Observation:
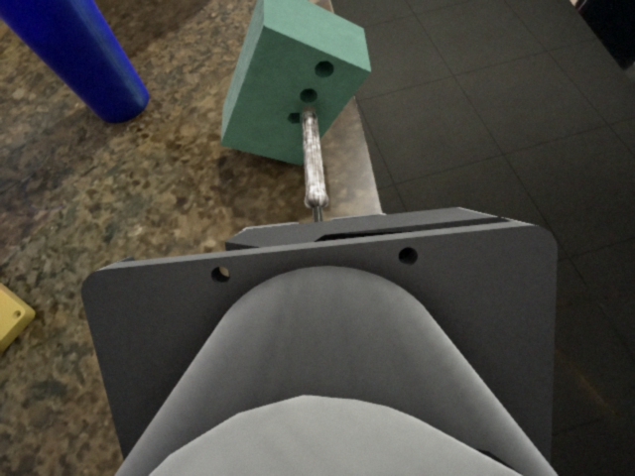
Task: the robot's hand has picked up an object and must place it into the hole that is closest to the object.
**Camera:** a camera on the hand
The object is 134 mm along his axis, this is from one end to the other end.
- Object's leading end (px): (308, 109)
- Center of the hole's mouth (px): (308, 95)
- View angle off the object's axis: 45.3 degrees
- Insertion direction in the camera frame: [-0.06, -0.92, 0.40]
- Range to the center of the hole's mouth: 22.7 cm
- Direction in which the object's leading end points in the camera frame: [-0.08, -0.91, 0.40]
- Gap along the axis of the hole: 4.3 mm
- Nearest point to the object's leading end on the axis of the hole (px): (308, 100)
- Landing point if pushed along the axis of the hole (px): (308, 104)
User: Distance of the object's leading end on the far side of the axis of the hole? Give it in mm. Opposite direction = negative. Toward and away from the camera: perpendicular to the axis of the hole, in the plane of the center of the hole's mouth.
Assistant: 6.9
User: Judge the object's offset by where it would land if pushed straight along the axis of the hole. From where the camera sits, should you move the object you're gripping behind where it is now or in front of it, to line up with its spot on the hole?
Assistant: In front
